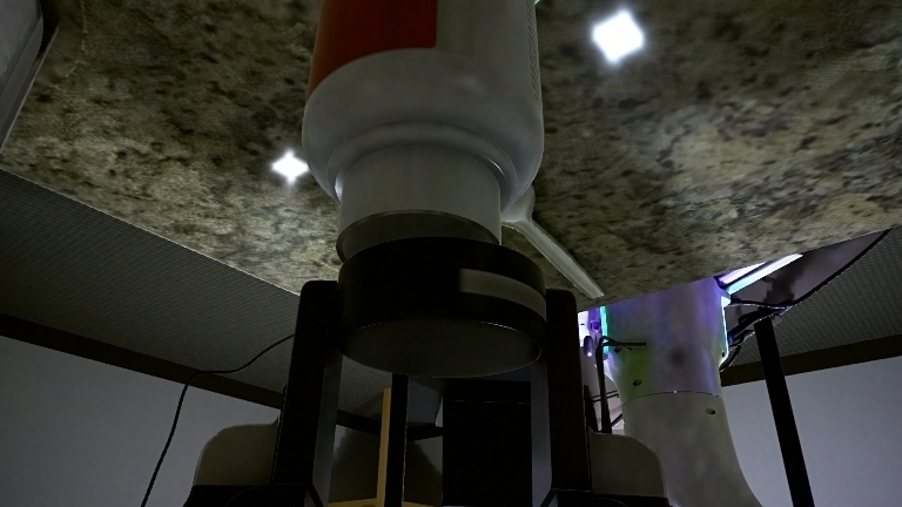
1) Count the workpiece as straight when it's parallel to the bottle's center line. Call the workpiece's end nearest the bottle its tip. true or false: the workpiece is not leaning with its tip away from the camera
true

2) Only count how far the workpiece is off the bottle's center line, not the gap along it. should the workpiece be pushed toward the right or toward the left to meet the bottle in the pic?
toward the left

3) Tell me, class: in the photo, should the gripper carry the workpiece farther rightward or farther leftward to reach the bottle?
It should carry it farther leftward.

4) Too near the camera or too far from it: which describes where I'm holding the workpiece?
Too far from it.

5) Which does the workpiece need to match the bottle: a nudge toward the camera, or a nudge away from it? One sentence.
It needs a nudge toward the camera.

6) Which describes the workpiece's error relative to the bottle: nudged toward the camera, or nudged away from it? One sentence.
It's nudged away from the camera.
